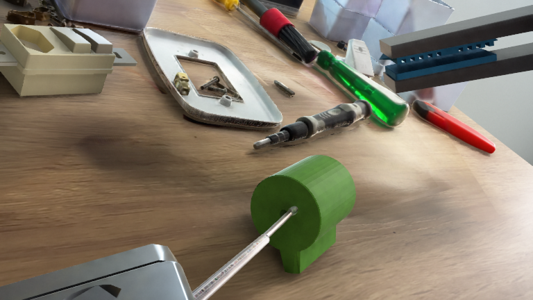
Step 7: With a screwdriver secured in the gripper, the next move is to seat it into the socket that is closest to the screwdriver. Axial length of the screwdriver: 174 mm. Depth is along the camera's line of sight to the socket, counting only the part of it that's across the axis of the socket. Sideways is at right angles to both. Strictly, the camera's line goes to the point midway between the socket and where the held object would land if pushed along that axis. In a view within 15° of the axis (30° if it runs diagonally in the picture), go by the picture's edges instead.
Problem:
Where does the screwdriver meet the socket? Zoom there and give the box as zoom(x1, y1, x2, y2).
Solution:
zoom(230, 160, 330, 260)
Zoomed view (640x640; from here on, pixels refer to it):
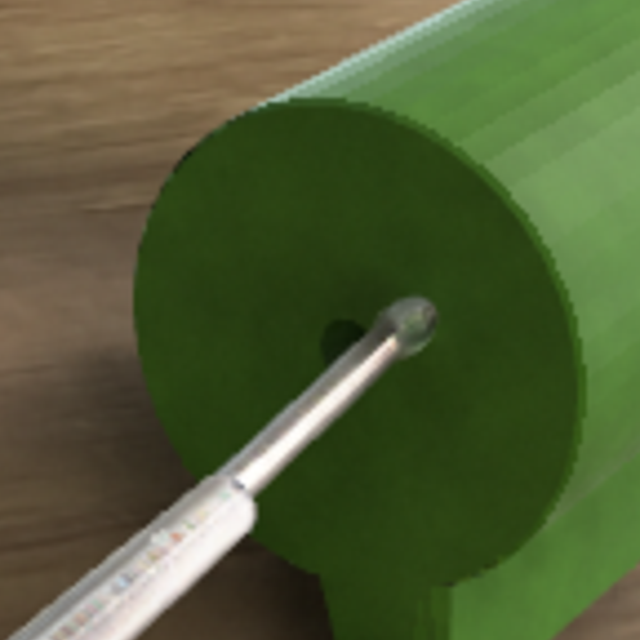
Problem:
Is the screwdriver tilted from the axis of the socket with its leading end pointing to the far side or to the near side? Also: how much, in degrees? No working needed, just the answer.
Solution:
0°
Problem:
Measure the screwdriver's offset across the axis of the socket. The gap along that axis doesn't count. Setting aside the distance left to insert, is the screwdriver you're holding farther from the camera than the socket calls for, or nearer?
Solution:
Nearer
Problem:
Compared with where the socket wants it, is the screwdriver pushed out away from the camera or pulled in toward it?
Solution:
Pulled in
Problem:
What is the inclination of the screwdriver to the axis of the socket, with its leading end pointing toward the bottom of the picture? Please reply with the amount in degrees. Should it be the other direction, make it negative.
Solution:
-5
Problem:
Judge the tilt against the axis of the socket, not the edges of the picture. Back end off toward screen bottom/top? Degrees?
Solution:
Toward screen bottom, 5°
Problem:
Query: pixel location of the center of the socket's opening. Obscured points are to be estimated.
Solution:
(347, 350)
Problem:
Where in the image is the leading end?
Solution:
(420, 314)
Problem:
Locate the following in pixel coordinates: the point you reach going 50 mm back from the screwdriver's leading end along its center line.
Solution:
(100, 599)
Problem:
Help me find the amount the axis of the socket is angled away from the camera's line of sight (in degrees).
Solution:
35°
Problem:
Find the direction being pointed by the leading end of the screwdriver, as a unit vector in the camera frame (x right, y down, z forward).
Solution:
[0.46, -0.28, 0.84]
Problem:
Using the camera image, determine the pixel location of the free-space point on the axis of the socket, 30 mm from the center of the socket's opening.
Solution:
(143, 483)
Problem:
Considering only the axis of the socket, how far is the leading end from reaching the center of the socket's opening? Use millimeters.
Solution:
0.1 mm
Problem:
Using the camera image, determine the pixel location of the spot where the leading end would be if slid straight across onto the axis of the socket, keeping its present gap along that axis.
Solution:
(346, 350)
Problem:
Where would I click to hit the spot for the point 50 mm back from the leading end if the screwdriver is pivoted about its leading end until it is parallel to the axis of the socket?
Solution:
(61, 549)
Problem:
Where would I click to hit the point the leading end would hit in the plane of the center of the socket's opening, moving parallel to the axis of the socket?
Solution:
(420, 314)
